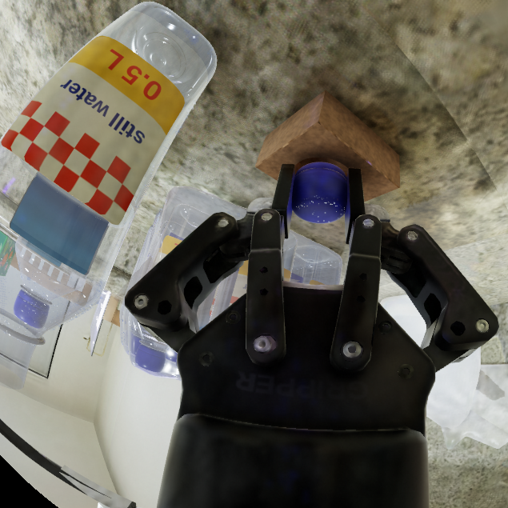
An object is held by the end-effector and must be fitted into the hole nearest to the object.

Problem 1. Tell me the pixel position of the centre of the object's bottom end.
(320, 177)
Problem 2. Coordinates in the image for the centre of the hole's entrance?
(323, 177)
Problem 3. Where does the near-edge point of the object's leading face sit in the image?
(323, 160)
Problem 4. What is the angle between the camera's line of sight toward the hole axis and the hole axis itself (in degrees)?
54°
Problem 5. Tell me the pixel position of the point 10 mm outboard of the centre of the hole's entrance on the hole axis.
(320, 191)
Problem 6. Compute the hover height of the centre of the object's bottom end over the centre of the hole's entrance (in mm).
4.8 mm
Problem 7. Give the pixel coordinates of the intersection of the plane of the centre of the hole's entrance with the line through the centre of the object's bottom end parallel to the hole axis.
(322, 170)
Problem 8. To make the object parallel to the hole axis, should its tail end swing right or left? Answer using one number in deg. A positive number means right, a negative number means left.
-5
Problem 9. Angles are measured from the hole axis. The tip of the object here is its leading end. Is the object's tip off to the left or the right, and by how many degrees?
The left, 5°
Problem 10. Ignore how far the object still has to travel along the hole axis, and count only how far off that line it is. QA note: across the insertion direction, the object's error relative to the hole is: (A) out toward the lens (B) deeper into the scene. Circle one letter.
A
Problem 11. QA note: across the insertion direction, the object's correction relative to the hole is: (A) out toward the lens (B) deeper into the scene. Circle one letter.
B
